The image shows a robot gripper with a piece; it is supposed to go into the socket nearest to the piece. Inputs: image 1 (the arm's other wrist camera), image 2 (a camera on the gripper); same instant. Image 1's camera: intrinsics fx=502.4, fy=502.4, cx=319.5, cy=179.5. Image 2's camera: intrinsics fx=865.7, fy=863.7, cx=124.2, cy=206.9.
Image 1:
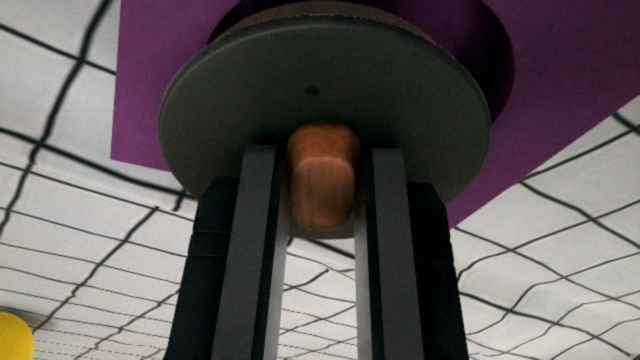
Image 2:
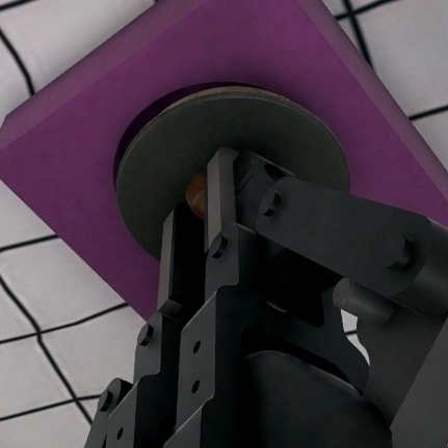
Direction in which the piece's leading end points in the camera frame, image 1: [0.02, -0.80, 0.60]
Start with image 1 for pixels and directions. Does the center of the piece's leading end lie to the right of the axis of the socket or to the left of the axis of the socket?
Left
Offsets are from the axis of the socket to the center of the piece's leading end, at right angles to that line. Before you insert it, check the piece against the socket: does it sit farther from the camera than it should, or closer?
Farther
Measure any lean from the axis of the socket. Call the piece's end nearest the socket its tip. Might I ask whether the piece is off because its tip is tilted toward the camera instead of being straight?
No
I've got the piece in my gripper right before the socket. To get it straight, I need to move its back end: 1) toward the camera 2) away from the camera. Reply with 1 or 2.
2
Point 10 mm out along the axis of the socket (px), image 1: x=355, y=138
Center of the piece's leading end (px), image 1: x=324, y=114
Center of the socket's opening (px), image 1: x=354, y=98
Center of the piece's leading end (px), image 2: x=230, y=169
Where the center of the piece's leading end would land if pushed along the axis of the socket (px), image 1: x=324, y=101
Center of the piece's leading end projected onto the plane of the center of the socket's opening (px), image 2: x=230, y=163
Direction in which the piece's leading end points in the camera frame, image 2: [0.05, -0.61, 0.79]
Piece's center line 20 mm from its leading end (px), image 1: x=322, y=196
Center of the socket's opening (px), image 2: x=222, y=181
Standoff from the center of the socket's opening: 3.3 mm
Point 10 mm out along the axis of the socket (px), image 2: x=221, y=201
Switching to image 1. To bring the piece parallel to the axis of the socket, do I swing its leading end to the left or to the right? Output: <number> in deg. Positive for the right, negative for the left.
1
